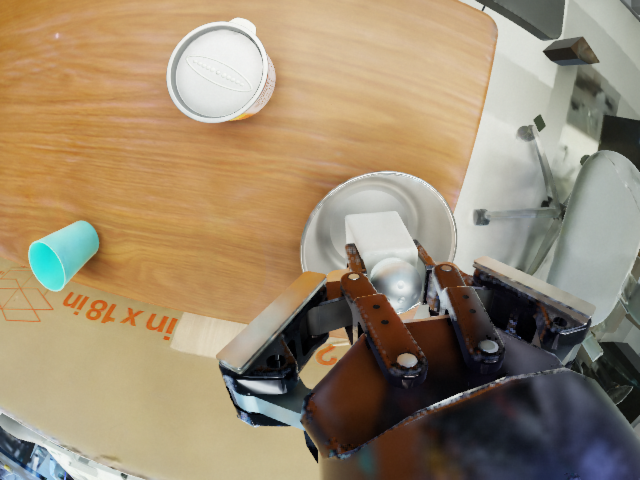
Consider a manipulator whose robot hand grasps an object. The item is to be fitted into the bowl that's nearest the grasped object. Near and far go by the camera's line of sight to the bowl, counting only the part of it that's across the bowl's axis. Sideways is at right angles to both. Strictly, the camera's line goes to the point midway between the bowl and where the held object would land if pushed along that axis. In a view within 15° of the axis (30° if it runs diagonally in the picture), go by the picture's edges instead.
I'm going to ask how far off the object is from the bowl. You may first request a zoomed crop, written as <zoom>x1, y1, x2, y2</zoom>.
<zoom>190, 30, 500, 340</zoom>
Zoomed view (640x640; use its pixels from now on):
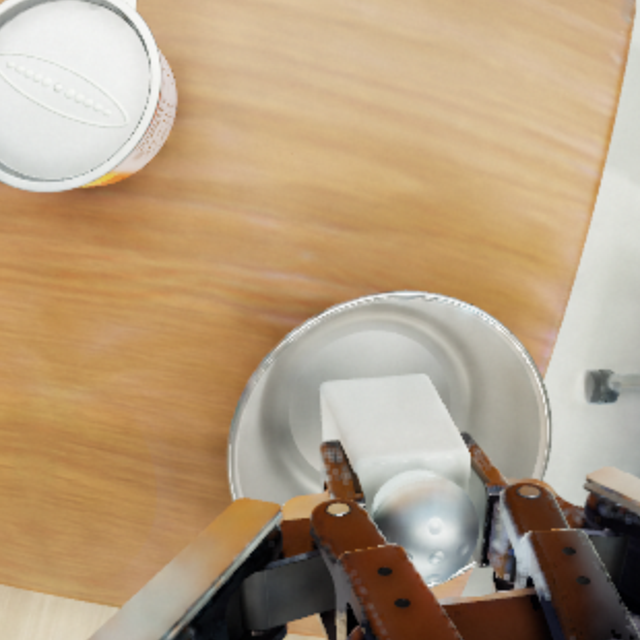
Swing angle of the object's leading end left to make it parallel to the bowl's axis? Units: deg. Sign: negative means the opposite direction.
1
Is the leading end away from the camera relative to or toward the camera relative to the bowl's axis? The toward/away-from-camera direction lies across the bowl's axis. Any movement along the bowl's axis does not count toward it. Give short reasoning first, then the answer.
Leading end at (376, 428), bowl at (398, 461)
Gap along the axis ≈ 6.7 mm
Pushed straight in, it lands at (372, 420)
Its miss has a component of 48.4 px toward the camera
Scale that way ≈ 2.6 px/mm
Offset = 48.4 / 2.6 = 18.6 mm
So: Toward
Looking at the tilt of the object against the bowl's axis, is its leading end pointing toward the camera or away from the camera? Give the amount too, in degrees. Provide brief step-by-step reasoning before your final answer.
If it were straight, the object would be seen about 25° from end-on
It's seen about 23° from end-on
Its tail end leans 25 - 23 = 2° toward the camera, so its leading end points away from the camera
So: 2 degrees away
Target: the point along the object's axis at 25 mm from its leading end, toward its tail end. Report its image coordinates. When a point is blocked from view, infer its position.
(390, 458)
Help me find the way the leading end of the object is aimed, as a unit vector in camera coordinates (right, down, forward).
[-0.01, -0.36, 0.93]
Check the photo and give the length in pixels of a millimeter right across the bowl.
2.9
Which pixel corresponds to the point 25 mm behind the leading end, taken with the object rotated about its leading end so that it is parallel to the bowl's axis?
(392, 461)
